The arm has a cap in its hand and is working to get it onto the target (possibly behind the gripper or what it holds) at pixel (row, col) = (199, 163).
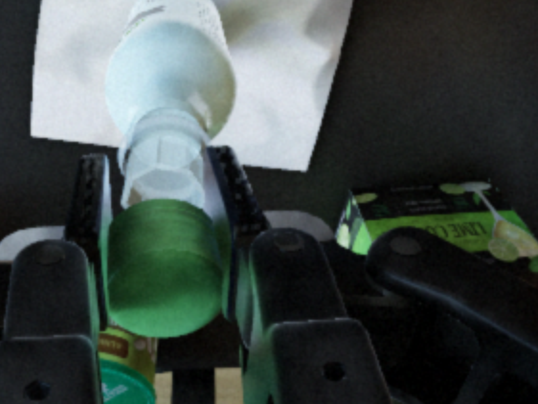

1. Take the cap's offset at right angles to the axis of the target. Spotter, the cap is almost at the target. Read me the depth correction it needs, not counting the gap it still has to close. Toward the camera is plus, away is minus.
+3.9 mm
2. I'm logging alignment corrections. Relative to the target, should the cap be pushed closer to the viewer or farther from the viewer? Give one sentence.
It should be pushed closer to the viewer.
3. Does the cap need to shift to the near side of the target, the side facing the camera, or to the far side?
near
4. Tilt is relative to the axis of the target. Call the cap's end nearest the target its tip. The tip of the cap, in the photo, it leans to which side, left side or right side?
left
